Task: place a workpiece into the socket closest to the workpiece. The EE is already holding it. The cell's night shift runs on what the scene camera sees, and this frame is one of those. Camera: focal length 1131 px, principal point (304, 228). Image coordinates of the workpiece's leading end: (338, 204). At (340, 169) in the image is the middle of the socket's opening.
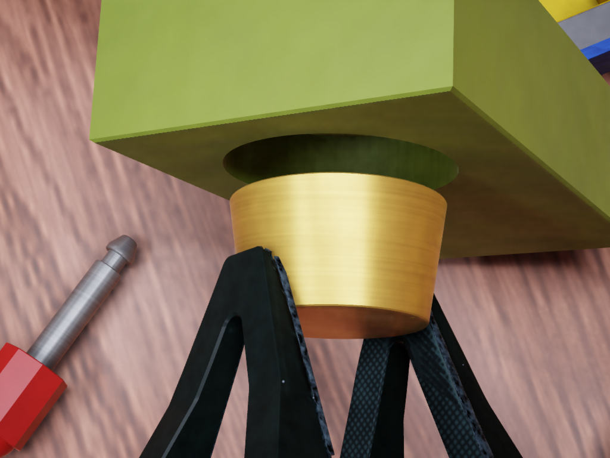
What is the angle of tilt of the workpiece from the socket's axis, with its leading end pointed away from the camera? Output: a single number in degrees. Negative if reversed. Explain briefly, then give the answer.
If it were straight, the workpiece would be seen about 76° from end-on
It's seen about 74° from end-on
Its tail end leans 76 - 74 = 2° toward the camera, so its leading end points away from the camera
So: 2
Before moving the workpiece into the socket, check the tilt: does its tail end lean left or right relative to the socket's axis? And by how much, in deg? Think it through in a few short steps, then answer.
Leading end at (338, 204)
20 mm back along its center line: (336, 288)
If it were straight, that would be at (334, 289)
The difference has a component of 1.6 px right
At about 4.36 px/mm, that's 1.6 / 4.36 = 0.4 mm
Its tail end leans asin(0.4 / 20) = 1° that way, so its leading end points left
So: 1 deg right
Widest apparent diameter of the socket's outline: 235 px
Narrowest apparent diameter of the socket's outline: 65 px
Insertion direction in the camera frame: [0.04, -0.97, 0.22]
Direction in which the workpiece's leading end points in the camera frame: [0.02, -0.97, 0.26]
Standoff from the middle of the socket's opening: 8.6 mm
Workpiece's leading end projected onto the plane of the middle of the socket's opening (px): (339, 169)
